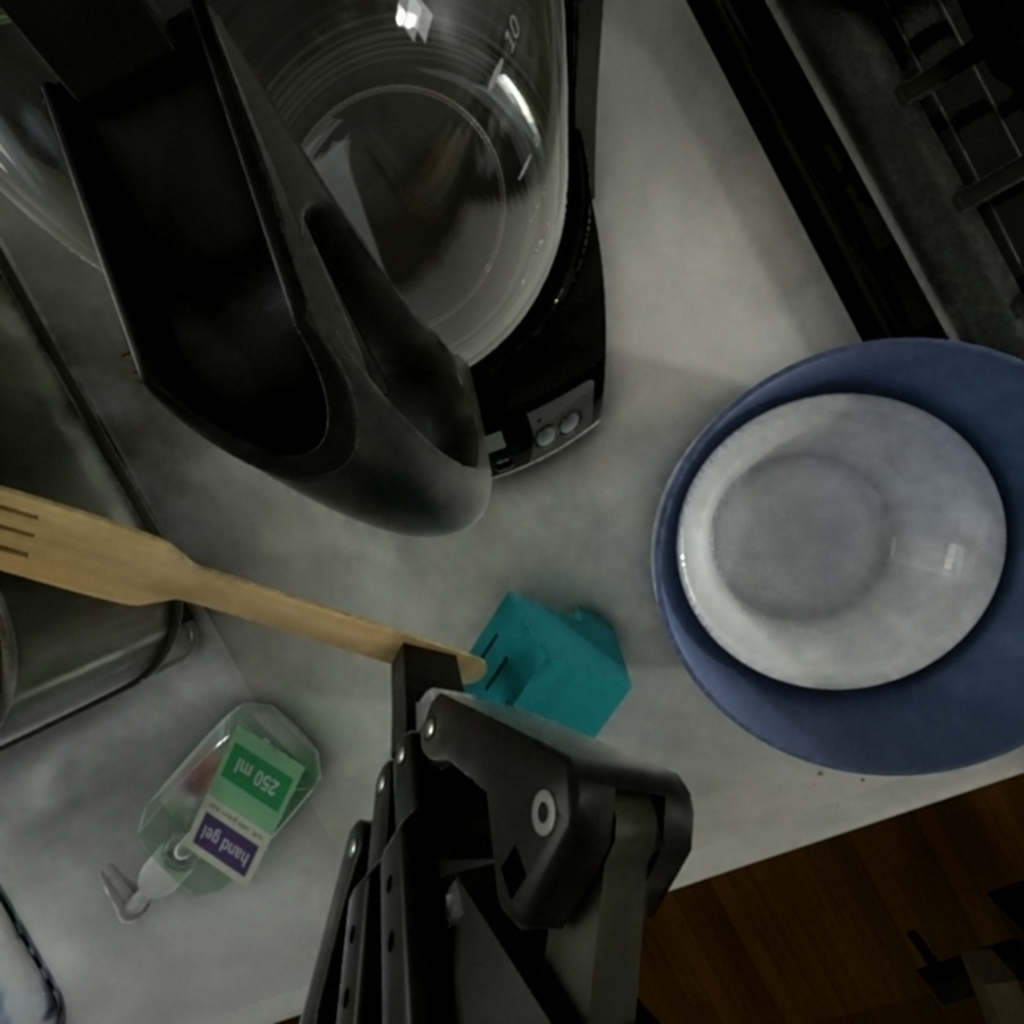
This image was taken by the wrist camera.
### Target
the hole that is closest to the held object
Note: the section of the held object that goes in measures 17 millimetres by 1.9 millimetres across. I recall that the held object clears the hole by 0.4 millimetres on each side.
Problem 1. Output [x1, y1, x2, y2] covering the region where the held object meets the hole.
[370, 550, 600, 780]
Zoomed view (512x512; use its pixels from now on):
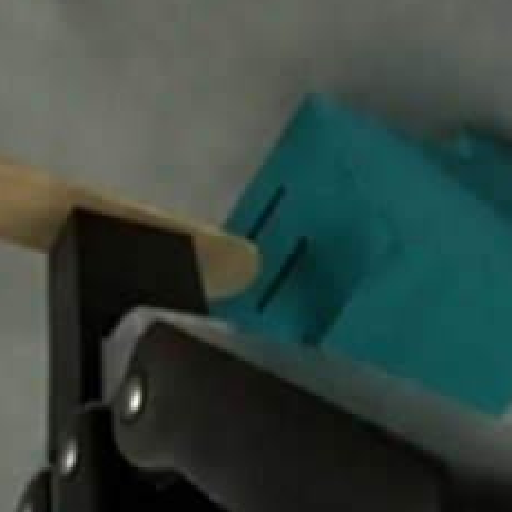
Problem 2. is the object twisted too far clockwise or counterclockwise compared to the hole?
clockwise
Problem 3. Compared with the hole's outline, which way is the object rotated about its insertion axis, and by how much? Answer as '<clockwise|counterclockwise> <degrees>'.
clockwise 15
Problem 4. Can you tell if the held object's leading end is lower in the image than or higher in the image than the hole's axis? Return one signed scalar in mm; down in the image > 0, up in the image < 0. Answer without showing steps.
2.1
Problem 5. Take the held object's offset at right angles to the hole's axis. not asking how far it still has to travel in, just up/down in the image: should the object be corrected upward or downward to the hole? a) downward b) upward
b
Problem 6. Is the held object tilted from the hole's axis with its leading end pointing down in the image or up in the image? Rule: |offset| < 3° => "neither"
neither
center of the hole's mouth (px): [281, 275]
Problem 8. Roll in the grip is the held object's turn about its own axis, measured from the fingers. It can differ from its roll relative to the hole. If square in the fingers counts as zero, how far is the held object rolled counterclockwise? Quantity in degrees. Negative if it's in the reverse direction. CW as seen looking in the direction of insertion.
-8
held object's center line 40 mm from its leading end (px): [56, 219]
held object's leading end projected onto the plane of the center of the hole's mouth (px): [277, 286]
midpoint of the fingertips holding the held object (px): [123, 240]
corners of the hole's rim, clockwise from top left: [303, 234], [308, 243], [259, 317], [255, 307]
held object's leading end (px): [251, 279]
